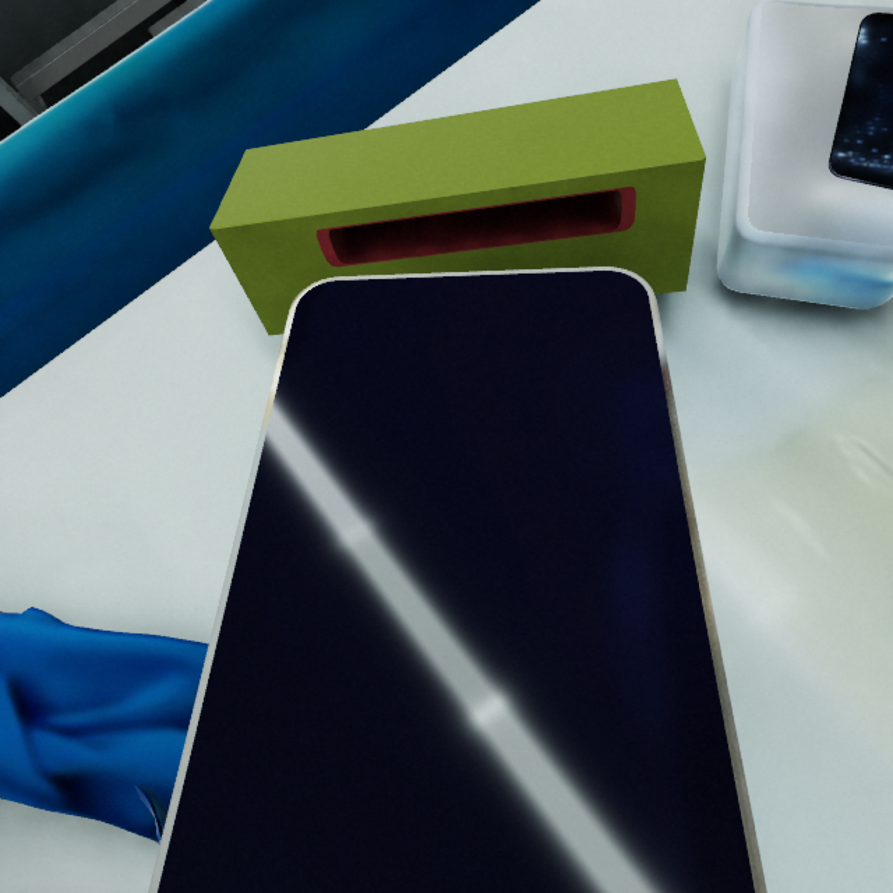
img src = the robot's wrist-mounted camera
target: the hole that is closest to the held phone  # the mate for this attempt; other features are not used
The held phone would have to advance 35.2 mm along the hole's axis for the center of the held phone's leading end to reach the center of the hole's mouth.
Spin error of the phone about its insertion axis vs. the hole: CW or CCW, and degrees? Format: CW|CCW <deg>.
CW 6
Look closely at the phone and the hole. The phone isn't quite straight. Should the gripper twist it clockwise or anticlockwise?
anticlockwise
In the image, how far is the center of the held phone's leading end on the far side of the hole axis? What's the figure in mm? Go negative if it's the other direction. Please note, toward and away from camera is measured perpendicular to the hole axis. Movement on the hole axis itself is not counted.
-10
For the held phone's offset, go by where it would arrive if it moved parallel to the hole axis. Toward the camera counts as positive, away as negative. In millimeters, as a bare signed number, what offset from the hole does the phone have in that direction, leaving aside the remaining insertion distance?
10
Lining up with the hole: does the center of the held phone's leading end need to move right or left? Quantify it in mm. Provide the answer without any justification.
0 mm
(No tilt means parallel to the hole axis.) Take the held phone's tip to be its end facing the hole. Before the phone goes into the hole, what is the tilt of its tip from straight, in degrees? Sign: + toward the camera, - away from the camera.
+5°
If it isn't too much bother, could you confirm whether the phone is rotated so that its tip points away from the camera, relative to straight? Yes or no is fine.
No
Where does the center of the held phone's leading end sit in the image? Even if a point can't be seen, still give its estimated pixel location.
x=469, y=285
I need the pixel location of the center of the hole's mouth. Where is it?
x=471, y=230
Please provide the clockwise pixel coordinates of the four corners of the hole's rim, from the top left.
x=326, y=230, x=622, y=189, x=621, y=229, x=339, y=265
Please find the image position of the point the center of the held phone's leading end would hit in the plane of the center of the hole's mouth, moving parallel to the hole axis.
x=473, y=195
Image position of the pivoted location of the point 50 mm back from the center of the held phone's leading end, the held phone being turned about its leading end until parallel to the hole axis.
x=460, y=474
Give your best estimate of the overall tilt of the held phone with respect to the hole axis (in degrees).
5°
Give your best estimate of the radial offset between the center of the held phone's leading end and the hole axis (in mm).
10 mm
